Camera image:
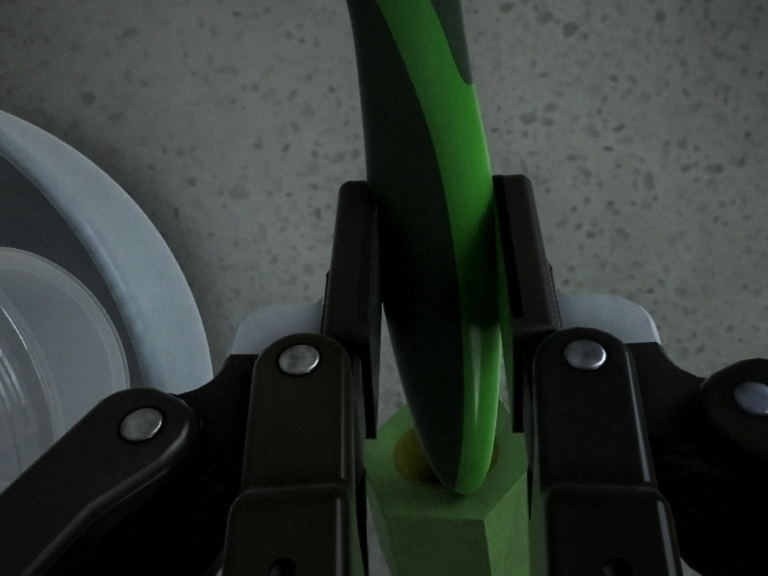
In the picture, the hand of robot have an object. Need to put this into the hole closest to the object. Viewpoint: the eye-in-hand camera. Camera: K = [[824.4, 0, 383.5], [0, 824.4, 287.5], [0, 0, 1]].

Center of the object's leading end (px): [465, 488]
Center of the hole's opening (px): [445, 452]
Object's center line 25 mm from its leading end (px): [451, 380]
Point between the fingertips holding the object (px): [435, 224]

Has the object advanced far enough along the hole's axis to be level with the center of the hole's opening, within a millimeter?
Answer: Yes
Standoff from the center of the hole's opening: 0.5 mm
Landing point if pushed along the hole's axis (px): [465, 489]
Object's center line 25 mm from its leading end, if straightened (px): [450, 392]

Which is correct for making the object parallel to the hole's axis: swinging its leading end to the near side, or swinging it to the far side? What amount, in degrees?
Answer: Far side, 7.6°

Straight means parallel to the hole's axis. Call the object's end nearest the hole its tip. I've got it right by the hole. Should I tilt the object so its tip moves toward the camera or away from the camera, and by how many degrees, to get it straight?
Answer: Tip away from the camera, 7.6°

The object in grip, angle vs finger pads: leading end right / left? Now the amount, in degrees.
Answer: Right, 4.4°

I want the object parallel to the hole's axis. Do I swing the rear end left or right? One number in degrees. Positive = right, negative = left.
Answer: -0.9

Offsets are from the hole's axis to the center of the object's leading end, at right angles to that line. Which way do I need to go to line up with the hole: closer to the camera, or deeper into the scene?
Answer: Deeper into the scene.

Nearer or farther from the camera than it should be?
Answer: nearer
